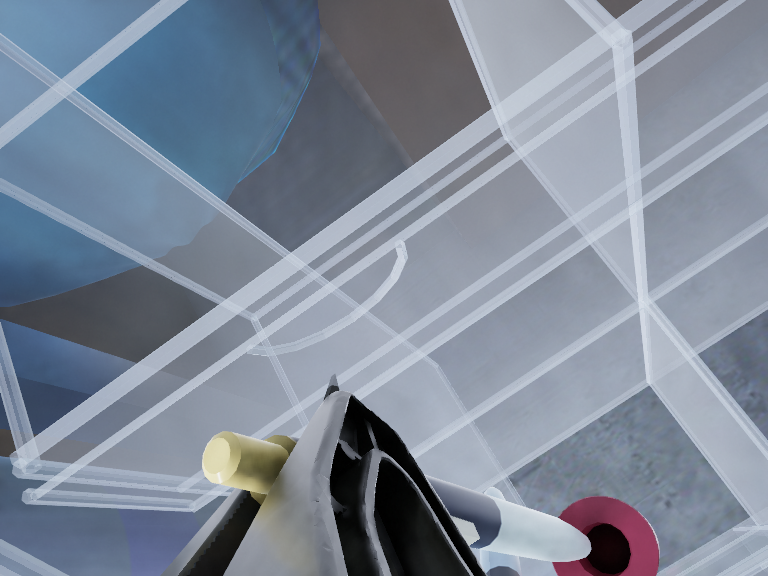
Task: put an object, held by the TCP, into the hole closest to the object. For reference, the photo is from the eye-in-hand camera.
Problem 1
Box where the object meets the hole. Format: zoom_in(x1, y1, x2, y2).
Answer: zoom_in(510, 426, 660, 576)
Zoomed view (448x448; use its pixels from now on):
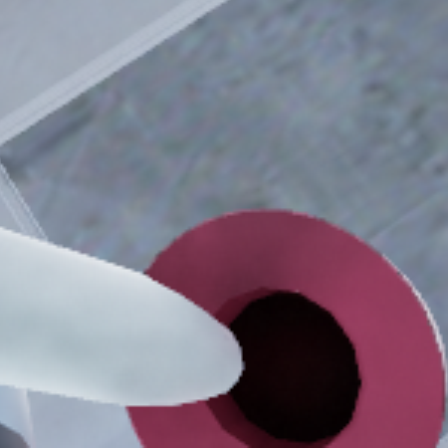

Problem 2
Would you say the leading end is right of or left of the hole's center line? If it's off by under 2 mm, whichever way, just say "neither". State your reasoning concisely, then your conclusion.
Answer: Leading end at (229, 364), hole at (277, 371)
Gap along the axis ≈ 0.5 mm
Pushed straight in, it lands at (229, 363)
Its miss has a component of 46.8 px left
Scale that way ≈ 11.23 px/mm
Offset = 46.8 / 11.23 = 4.2 mm
So: Left

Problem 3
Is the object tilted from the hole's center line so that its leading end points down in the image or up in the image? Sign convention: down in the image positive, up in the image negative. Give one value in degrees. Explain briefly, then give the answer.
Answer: Leading end at (229, 364)
50 mm back along its center line: (28, 312)
If it were straight, that would be at (163, 376)
The difference has a component of 63.3 px up in the image
At about 14.6 px/mm, that's 63.3 / 14.6 = 4.3 mm
Its back end leans asin(4.3 / 50) = 5° that way, so its leading end points down in the image
So: 5

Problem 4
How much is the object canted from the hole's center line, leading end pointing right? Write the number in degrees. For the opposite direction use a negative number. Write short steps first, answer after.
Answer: Leading end at (229, 364)
50 mm back along its center line: (28, 312)
If it were straight, that would be at (163, 376)
The difference has a component of 133.5 px left
At about 13.88 px/mm, that's 133.5 / 13.88 = 9.6 mm
Its back end leans asin(9.6 / 50) = 11° that way, so its leading end points right
So: 11

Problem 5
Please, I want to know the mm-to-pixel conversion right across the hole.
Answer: 11.3

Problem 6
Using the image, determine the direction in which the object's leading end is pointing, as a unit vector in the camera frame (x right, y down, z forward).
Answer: [0.52, 0.36, 0.78]
